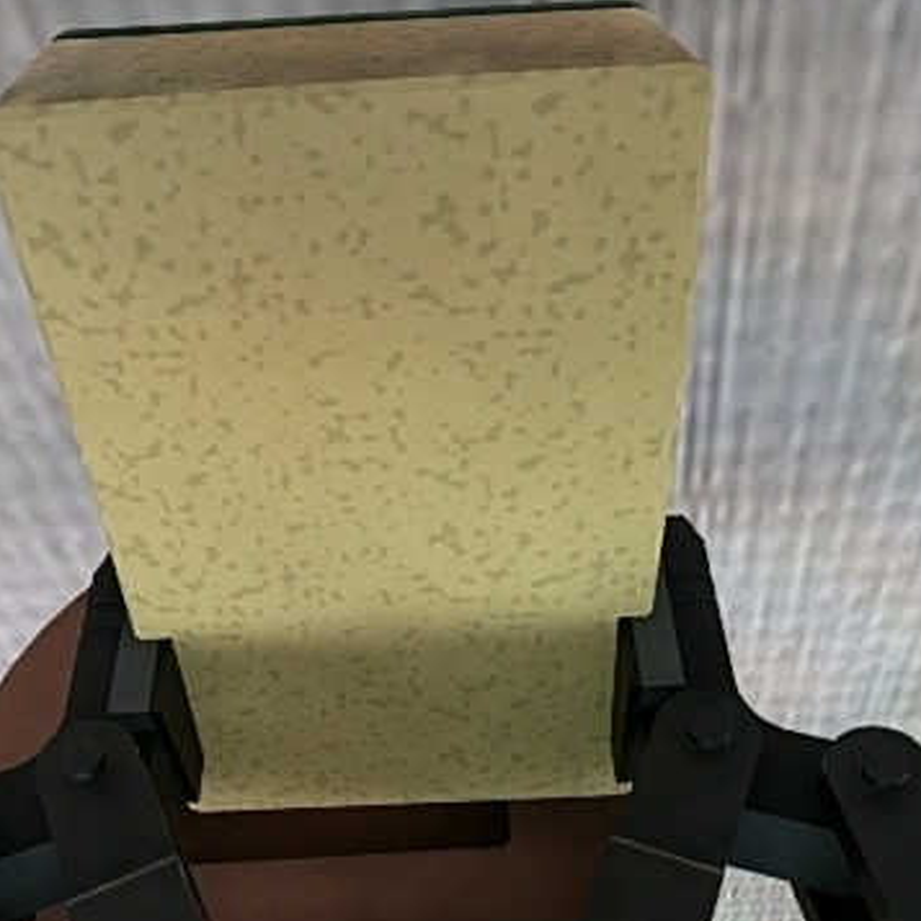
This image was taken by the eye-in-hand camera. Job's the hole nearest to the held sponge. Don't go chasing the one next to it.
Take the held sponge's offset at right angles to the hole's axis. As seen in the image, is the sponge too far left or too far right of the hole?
Too far right
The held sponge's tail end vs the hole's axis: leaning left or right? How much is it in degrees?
8° right
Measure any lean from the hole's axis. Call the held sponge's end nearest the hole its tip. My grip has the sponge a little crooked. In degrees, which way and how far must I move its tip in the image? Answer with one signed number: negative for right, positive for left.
-8°
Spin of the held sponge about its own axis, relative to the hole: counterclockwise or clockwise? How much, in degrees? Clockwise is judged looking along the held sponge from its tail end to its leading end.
1° counterclockwise
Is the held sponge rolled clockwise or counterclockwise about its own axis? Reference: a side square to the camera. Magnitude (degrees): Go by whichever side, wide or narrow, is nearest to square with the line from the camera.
4° clockwise
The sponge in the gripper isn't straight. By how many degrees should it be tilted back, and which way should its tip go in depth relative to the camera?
10°, tip away from the camera
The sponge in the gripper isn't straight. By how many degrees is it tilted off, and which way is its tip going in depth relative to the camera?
10°, tip toward the camera
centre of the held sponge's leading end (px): (409, 732)
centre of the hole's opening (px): (297, 769)
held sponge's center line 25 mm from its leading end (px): (397, 609)
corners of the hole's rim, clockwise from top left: (109, 702), (504, 671), (512, 845), (80, 871)
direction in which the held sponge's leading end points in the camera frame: [0.07, 0.72, 0.69]
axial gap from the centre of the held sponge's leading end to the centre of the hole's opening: 4.5 mm
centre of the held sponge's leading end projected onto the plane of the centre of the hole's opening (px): (413, 747)
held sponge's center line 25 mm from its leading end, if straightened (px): (382, 638)
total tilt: 13°
